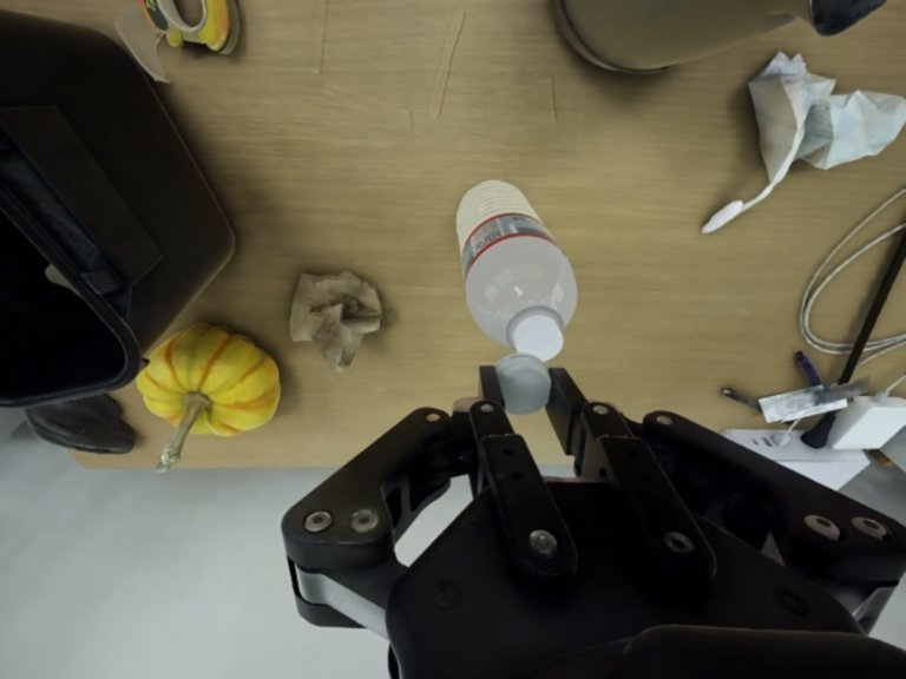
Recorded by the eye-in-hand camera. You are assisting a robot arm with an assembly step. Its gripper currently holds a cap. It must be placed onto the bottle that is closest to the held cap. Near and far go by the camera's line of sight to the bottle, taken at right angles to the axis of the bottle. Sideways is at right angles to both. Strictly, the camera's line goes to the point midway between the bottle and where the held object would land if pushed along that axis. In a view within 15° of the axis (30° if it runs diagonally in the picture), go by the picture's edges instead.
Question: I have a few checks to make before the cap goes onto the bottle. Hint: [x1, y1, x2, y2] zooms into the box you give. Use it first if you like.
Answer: [430, 290, 580, 440]
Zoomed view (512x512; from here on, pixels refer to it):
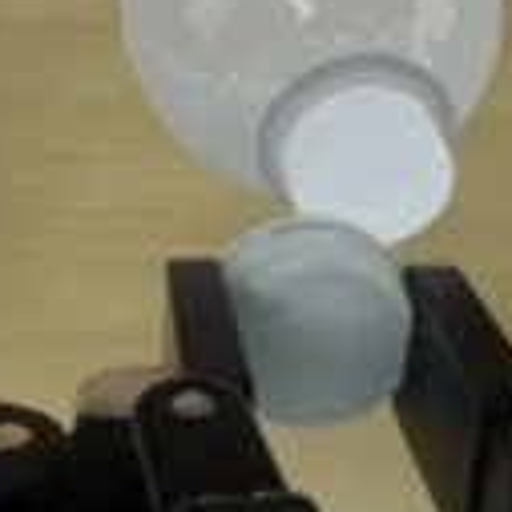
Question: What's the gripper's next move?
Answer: Swing the cap's tail end 11 deg away from the camera, pivoting on its leading end. Move the cap 14.1 mm right and 8.8 mm toward the camera. Then slide it straight on.
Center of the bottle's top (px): (373, 188)
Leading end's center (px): (302, 303)
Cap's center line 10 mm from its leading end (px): (313, 343)
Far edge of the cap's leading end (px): (329, 382)
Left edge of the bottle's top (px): (295, 212)
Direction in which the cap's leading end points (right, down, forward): [0.02, -0.43, 0.90]
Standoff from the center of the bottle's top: 8.8 mm
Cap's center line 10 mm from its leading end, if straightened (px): (315, 354)
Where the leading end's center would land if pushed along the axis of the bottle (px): (291, 262)
